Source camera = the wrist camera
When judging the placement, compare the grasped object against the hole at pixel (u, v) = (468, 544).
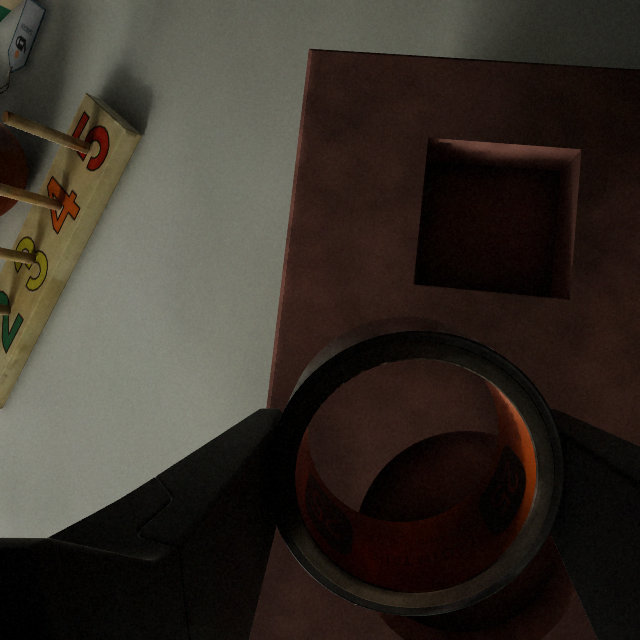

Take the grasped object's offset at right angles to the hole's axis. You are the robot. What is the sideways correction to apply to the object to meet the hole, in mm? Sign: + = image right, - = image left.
+15.8 mm
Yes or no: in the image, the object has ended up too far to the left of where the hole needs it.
Yes
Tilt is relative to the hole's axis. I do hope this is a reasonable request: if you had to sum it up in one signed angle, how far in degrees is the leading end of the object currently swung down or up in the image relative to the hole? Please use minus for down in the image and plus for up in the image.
+10.7°
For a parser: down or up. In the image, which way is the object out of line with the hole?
up
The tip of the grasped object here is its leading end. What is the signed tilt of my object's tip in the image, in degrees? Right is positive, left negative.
-1.9°
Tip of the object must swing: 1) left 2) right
2
